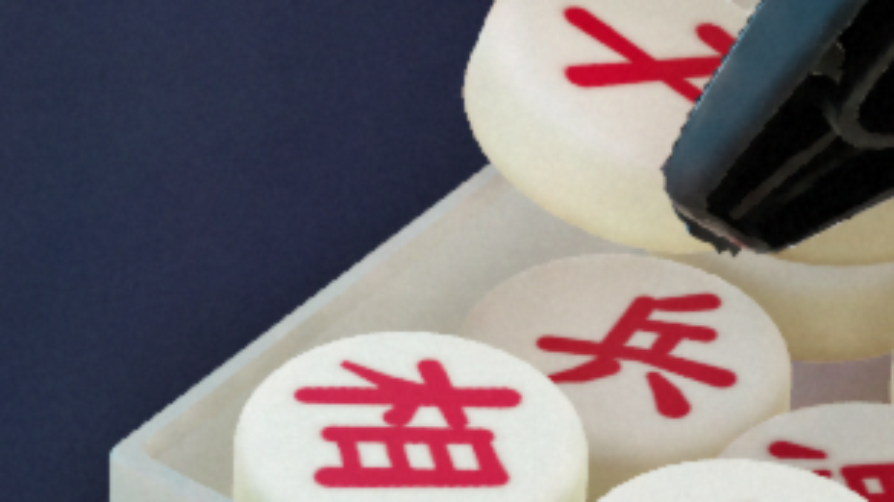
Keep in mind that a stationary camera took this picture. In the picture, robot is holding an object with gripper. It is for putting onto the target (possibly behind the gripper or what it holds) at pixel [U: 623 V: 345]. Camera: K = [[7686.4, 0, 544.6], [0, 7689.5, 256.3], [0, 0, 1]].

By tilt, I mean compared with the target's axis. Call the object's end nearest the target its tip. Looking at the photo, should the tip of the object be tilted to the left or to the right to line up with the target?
To the right.

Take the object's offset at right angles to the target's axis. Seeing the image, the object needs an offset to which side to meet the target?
The right

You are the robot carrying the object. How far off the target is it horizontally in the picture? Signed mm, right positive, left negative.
-1.2 mm

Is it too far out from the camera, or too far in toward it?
Too far out from the camera, 2.3 mm.

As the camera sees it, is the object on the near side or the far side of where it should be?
the far side
